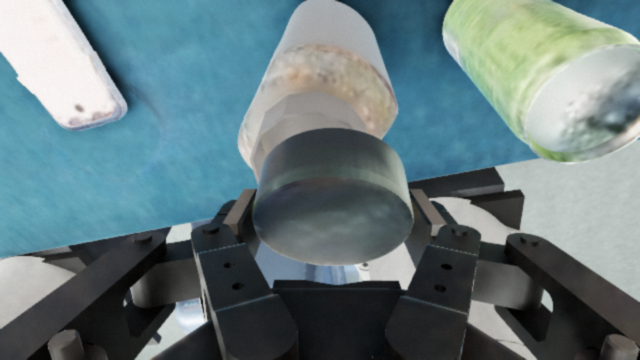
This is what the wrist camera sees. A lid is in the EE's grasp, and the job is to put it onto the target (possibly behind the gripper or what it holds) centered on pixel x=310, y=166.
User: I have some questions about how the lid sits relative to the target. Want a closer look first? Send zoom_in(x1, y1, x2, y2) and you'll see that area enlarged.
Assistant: zoom_in(190, 50, 500, 360)
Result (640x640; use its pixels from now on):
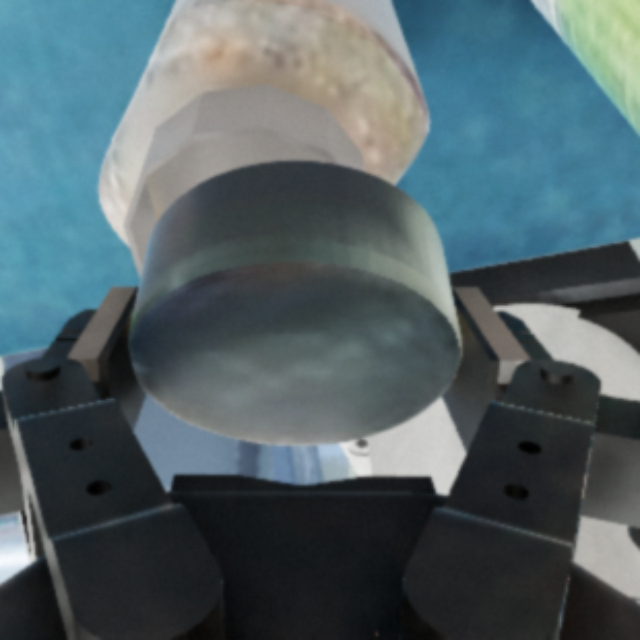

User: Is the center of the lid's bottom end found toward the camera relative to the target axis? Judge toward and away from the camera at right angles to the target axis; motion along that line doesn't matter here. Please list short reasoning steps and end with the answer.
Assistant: Leading end at (294, 271), target at (248, 240)
Gap along the axis ≈ 11.8 mm
Pushed straight on, it lands at (294, 239)
Its miss has a component of 3.7 px toward the camera
Scale that way ≈ 3.72 px/mm
Offset = 3.7 / 3.72 = 1.0 mm
Final answer: yes

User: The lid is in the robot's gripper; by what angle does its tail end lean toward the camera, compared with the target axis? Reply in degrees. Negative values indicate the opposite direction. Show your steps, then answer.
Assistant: If it were straight, the lid would be seen about 37° from end-on
It's seen about 49° from end-on
Its tail end leans 49 - 37 = 12° away from the camera, so its leading end points toward the camera
Final answer: -12

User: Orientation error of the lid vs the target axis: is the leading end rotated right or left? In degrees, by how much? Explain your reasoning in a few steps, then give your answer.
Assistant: Leading end at (294, 271)
20 mm back along its center line: (294, 351)
If it were straight, that would be at (293, 337)
The difference has a component of 2.6 px right
At about 5.33 px/mm, that's 2.6 / 5.33 = 0.5 mm
Its tail end leans asin(0.5 / 20) = 1° that way, so its leading end points left
Final answer: left, 1 degree

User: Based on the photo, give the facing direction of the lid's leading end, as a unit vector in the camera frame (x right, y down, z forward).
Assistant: [0.02, -0.76, 0.65]

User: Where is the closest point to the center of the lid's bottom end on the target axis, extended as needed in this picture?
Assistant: (245, 273)
